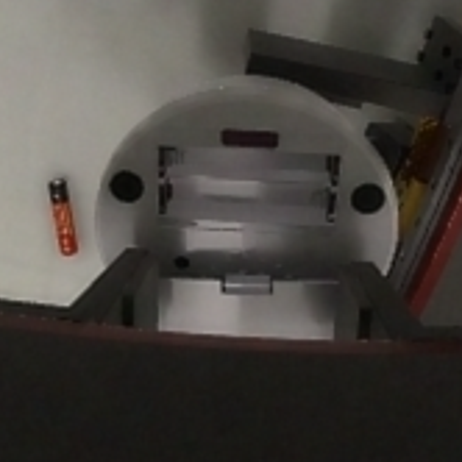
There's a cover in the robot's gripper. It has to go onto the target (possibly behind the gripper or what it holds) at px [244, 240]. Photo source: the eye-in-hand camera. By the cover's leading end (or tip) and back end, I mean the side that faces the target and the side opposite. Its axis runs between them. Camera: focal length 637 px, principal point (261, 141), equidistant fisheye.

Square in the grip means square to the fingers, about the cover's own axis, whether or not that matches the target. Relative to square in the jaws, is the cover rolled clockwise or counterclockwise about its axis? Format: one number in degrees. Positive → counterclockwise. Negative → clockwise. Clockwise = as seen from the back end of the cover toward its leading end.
3
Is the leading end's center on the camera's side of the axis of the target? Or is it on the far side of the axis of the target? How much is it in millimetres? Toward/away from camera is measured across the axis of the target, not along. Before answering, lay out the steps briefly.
Leading end at (248, 277), target at (244, 240)
Gap along the axis ≈ 4.8 mm
Pushed straight on, it lands at (248, 267)
Its miss has a component of 27.0 px away from the camera
Scale that way ≈ 2.92 px/mm
Offset = 27.0 / 2.92 = 9.2 mm
Final answer: 9.2 mm to the far side
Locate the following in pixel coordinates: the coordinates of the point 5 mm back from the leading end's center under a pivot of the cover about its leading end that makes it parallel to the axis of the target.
(247, 288)
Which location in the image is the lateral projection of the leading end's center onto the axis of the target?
(243, 249)
